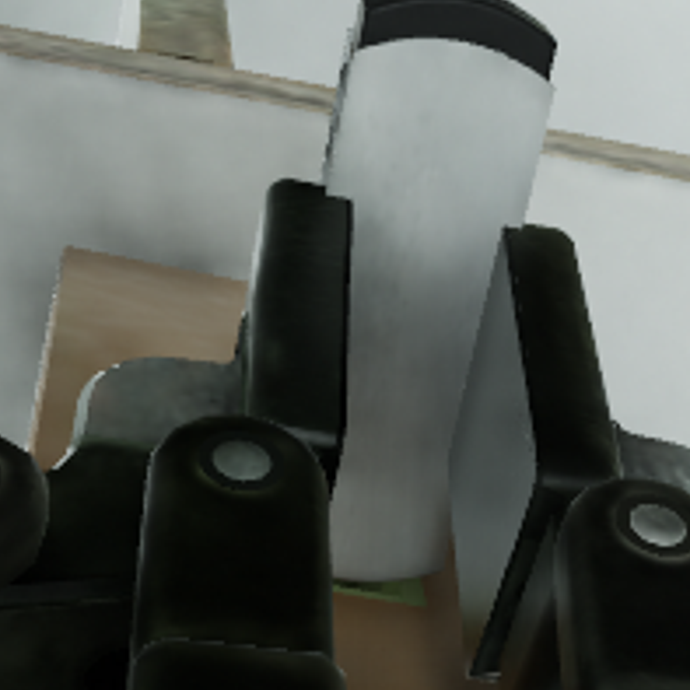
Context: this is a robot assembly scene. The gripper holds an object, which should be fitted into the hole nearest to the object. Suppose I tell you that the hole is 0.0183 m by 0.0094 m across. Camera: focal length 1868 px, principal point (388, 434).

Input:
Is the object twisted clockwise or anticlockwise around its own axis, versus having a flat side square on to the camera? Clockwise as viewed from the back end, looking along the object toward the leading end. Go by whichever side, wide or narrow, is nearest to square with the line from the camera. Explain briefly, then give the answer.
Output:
Across its leading end, its midline runs from (306, 568) to (380, 578)
Square to the camera, that would run from (306, 565) to (380, 581)
So it's rolled about 9° anticlockwise
Final answer: anticlockwise
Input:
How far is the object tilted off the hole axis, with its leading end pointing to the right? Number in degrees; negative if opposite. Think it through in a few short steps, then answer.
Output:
Leading end at (343, 573)
50 mm back along its center line: (452, 61)
If it were straight, that would be at (482, 69)
The difference has a component of 31.6 px to the left
At about 11.78 px/mm, that's 31.6 / 11.78 = 2.7 mm
Its back end leans asin(2.7 / 50) = 3° that way, so its leading end points to the right
Final answer: +3
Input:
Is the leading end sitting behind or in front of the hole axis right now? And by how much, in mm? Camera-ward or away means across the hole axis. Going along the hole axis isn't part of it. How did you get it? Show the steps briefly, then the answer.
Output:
Leading end at (343, 573), hole at (306, 556)
Gap along the axis ≈ 0.4 mm
Pushed straight in, it lands at (342, 577)
Its miss has a component of 10.4 px toward the viewer
Scale that way ≈ 4.88 px/mm
Offset = 10.4 / 4.88 = 2.1 mm
Final answer: in front, 2.1 mm
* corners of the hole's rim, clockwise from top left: (212, 517), (392, 549), (402, 597), (213, 565)
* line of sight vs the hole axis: 62 degrees
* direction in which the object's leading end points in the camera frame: [-0.19, 0.90, 0.39]
